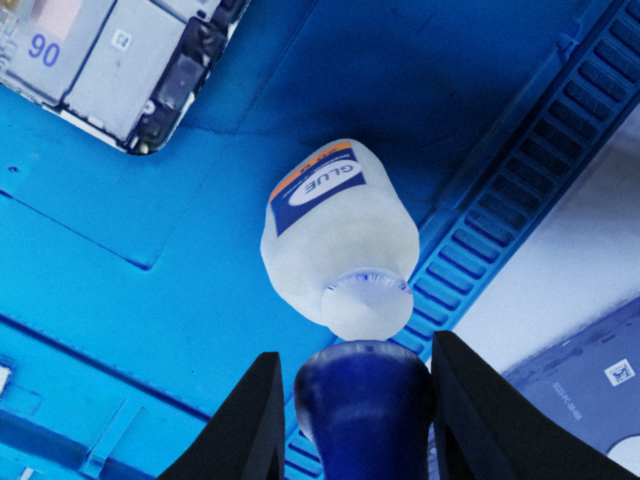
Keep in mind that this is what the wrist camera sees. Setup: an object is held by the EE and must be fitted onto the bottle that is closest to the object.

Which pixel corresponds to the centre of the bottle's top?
(366, 307)
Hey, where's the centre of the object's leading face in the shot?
(361, 386)
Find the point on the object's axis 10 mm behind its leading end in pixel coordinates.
(369, 433)
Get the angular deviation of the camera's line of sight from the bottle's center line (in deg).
29°
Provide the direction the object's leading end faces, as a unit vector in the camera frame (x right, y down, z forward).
[-0.06, -0.55, 0.83]
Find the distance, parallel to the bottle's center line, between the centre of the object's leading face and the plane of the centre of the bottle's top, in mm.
21.4 mm
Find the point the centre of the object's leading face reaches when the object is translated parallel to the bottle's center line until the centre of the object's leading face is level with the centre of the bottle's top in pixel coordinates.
(348, 321)
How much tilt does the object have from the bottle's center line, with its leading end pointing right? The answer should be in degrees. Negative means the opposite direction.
2
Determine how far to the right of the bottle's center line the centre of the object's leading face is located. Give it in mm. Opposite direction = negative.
-4.0
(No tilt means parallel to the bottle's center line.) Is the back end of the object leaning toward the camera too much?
No
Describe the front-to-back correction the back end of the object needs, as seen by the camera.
Leaning toward the camera
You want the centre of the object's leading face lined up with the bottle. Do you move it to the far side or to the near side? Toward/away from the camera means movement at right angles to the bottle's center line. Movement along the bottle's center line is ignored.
Near side
